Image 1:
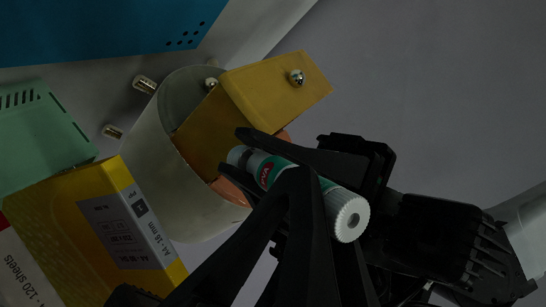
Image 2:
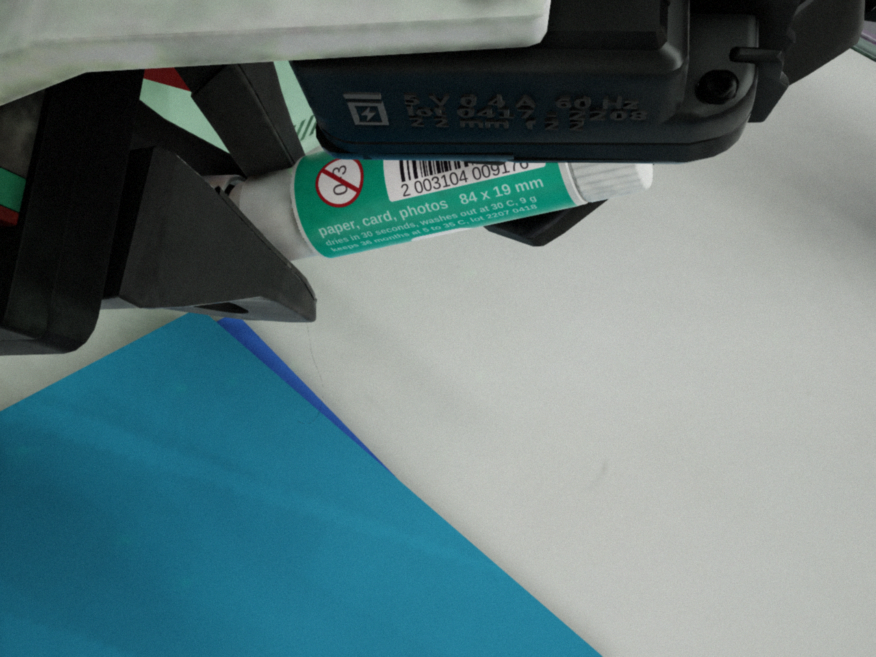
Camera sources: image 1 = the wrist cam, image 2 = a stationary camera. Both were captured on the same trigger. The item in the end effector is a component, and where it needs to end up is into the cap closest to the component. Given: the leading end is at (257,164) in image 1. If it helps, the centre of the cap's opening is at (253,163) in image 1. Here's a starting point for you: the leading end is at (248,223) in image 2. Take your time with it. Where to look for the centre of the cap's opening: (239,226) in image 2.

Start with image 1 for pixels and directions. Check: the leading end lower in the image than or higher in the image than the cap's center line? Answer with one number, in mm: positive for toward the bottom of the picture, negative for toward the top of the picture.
0.4
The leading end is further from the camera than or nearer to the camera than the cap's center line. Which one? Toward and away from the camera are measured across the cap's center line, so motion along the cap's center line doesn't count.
further
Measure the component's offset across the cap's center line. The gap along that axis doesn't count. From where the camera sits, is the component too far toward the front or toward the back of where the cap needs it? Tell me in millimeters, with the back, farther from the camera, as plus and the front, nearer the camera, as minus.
+1.6 mm
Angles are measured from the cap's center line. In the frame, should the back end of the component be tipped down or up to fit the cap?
up
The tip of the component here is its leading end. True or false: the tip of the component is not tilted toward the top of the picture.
False
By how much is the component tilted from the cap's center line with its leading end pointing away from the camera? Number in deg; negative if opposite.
-7
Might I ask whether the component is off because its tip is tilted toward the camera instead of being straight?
Yes
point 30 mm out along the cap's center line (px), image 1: (277,167)
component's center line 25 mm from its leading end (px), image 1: (281,178)
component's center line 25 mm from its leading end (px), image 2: (364,196)
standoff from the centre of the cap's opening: 2.7 mm
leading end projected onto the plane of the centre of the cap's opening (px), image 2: (235,223)
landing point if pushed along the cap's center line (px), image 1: (256,164)
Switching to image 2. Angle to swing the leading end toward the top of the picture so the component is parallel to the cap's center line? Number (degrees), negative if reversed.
11
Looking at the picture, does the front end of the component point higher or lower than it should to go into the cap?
lower
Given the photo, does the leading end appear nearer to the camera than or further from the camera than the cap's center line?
nearer
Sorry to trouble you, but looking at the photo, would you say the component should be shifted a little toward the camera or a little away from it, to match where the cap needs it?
away
